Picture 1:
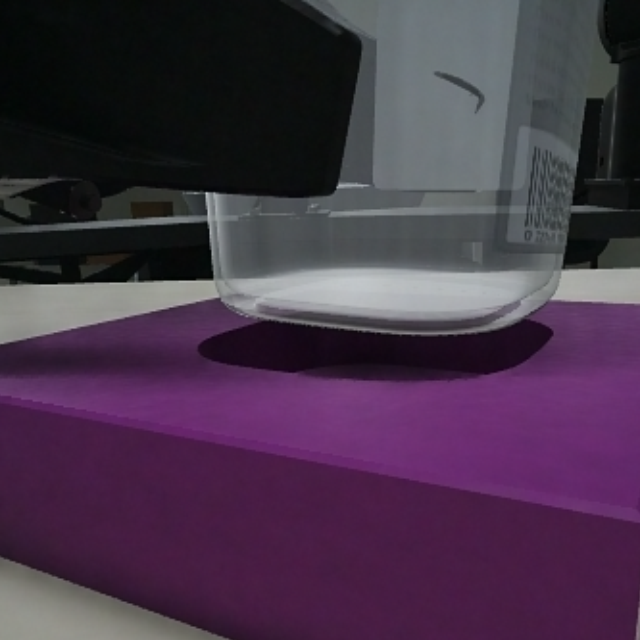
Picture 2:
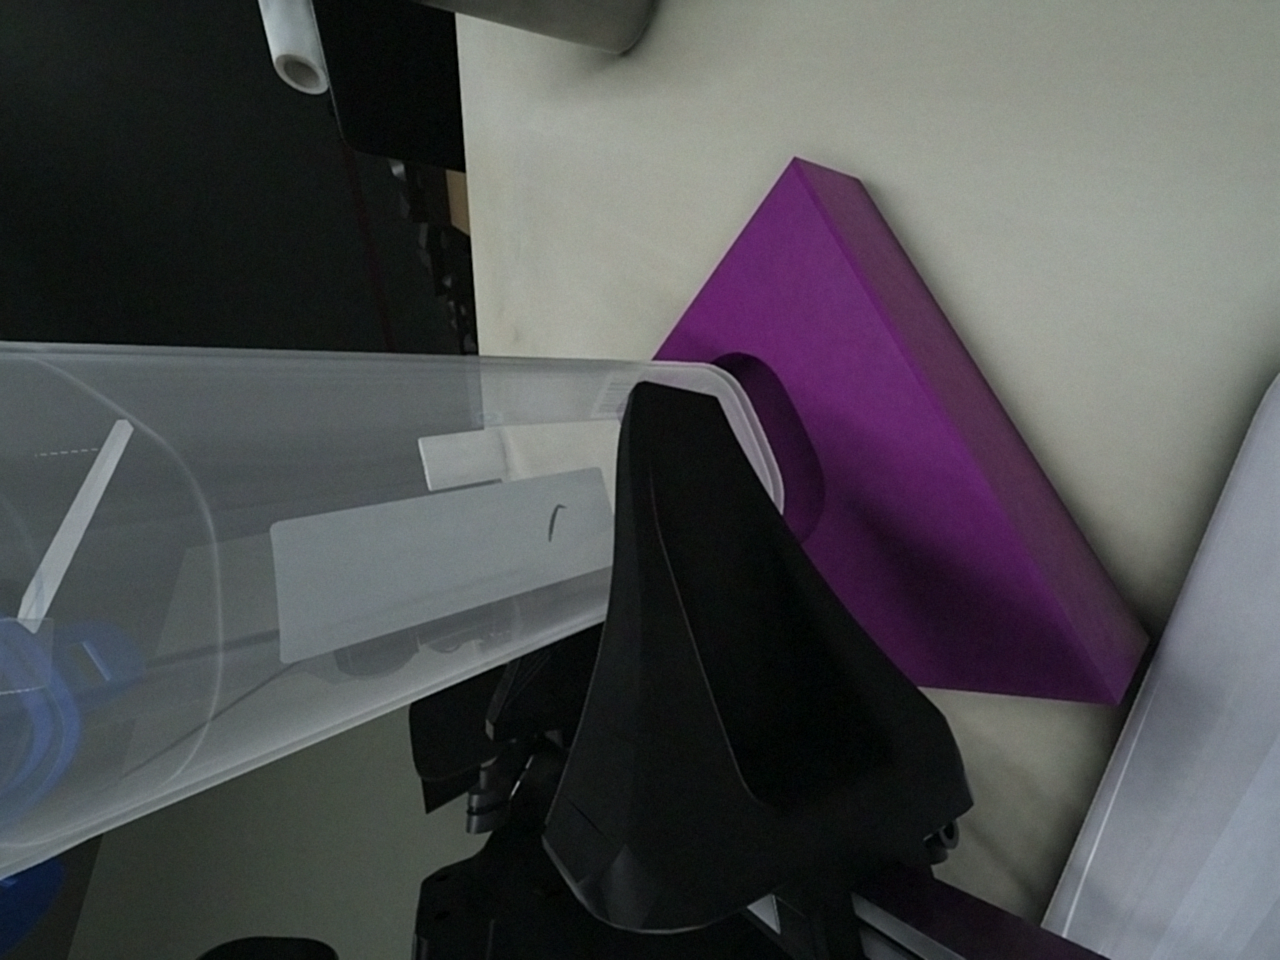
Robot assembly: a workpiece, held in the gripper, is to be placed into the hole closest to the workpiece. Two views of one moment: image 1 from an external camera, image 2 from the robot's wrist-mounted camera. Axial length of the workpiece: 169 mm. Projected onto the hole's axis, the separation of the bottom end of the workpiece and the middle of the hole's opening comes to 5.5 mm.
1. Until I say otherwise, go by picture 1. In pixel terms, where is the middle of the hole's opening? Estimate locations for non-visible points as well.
(379, 334)

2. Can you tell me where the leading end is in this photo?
(390, 304)

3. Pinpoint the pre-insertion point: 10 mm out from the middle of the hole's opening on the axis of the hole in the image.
(378, 283)

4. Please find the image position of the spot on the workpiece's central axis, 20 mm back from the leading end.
(392, 199)

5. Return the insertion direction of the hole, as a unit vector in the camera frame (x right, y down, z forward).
[0.03, 0.96, 0.27]

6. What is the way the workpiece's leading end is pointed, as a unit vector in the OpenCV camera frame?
[-0.01, 0.96, 0.29]

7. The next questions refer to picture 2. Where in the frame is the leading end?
(706, 471)

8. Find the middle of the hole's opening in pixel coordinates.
(726, 464)

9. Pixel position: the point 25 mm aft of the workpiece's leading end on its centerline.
(640, 483)

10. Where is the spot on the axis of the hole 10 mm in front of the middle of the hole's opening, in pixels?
(703, 470)

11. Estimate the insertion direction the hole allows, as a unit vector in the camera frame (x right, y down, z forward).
[0.85, -0.19, 0.50]

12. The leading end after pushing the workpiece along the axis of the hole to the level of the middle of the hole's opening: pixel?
(718, 468)

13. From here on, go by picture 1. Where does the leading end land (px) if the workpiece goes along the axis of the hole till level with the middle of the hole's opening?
(390, 331)

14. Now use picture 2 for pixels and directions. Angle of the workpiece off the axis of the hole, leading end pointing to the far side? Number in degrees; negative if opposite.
-1

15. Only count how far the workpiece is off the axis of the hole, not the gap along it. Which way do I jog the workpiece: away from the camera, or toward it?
toward

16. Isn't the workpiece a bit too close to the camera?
No

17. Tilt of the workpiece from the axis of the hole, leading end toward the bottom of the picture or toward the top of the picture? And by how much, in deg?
2 degrees down

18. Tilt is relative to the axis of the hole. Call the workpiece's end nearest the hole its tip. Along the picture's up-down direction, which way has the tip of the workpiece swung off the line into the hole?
Downward

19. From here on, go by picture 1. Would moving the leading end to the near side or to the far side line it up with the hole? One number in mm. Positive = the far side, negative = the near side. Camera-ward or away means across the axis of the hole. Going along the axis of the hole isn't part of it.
-3.6

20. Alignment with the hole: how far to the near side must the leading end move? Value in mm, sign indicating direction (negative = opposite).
3.6
